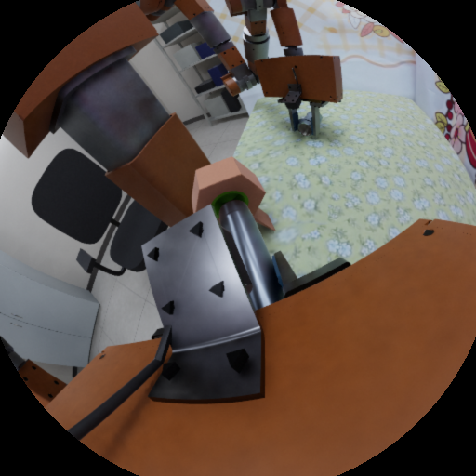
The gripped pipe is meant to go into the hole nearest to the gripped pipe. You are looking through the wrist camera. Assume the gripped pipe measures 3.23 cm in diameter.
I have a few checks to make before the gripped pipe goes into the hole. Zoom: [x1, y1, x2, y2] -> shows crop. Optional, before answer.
[170, 150, 340, 320]
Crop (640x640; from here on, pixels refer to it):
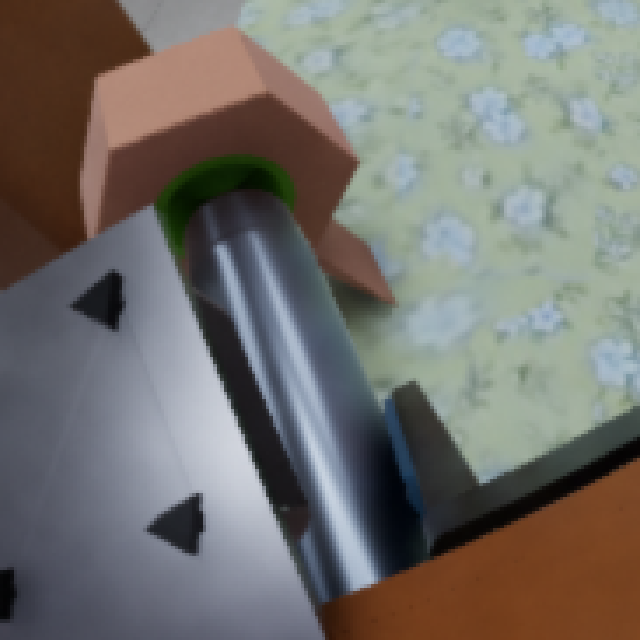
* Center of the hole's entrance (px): (224, 211)
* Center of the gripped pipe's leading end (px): (236, 228)
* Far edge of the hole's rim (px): (238, 249)
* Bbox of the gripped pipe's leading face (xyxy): [182, 186, 288, 265]
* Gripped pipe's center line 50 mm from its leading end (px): (291, 381)
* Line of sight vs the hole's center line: 47°
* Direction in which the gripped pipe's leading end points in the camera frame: [-0.27, -0.78, 0.56]
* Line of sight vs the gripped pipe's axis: 47°
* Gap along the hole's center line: 13.1 mm
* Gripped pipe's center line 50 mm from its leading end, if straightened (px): (291, 385)
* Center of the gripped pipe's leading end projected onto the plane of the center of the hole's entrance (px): (224, 195)

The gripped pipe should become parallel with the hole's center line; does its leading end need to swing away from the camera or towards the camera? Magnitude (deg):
Towards, 2°

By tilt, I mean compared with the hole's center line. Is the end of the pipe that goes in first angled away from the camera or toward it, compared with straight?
away

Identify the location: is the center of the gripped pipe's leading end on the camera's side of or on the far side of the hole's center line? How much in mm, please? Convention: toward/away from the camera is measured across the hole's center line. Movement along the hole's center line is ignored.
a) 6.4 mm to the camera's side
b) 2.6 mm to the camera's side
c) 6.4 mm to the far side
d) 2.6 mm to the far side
a

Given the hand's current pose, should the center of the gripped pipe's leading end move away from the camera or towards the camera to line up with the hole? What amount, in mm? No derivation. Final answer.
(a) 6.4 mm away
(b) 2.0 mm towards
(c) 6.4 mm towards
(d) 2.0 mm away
a
